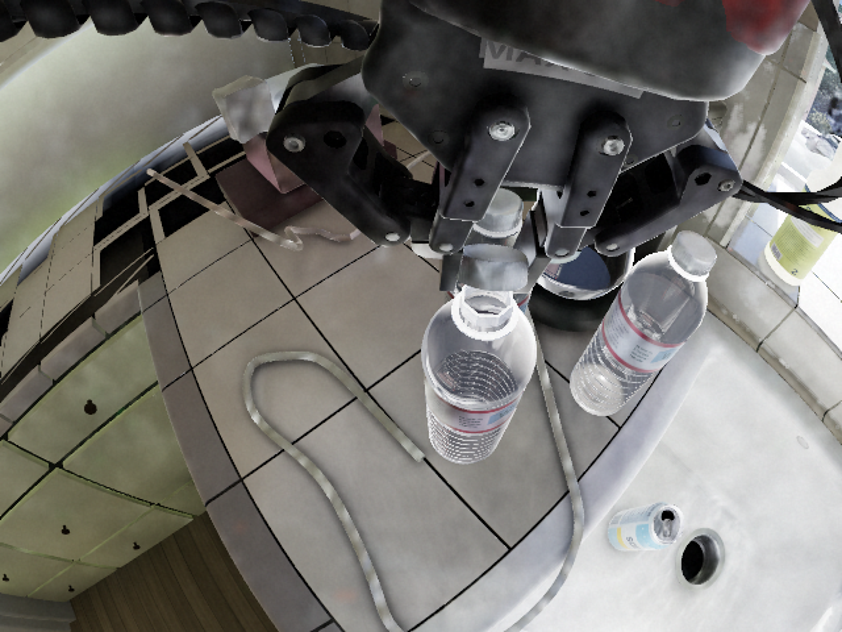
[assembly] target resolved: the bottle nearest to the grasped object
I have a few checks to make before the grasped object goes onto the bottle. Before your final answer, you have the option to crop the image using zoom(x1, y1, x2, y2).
zoom(420, 220, 560, 360)
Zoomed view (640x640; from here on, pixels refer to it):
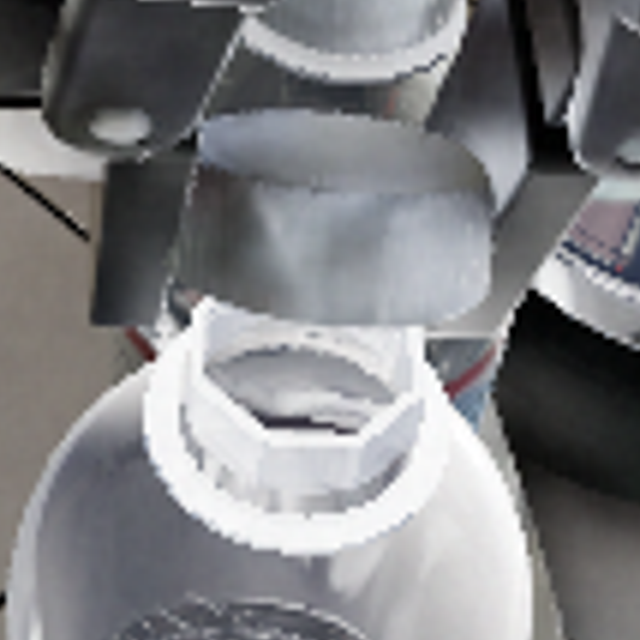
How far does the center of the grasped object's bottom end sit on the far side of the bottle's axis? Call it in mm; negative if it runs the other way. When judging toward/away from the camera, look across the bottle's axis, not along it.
-0.5
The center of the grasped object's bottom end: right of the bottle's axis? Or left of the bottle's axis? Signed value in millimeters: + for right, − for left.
0.5
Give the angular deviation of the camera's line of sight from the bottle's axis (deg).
40°
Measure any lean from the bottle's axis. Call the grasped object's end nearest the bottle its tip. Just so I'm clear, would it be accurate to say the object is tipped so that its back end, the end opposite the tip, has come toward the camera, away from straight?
No
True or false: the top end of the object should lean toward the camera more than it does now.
True
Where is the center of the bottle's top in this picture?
(308, 348)
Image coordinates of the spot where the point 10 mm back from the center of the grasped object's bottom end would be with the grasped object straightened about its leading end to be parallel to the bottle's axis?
(335, 192)
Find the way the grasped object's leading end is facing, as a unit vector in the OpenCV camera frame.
[-0.02, 0.90, 0.43]
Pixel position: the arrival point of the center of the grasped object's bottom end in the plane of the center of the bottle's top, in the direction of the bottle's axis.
(312, 353)
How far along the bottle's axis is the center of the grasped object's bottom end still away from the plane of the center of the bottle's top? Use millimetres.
12.1 mm
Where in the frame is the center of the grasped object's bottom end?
(324, 269)
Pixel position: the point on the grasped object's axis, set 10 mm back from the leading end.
(335, 164)
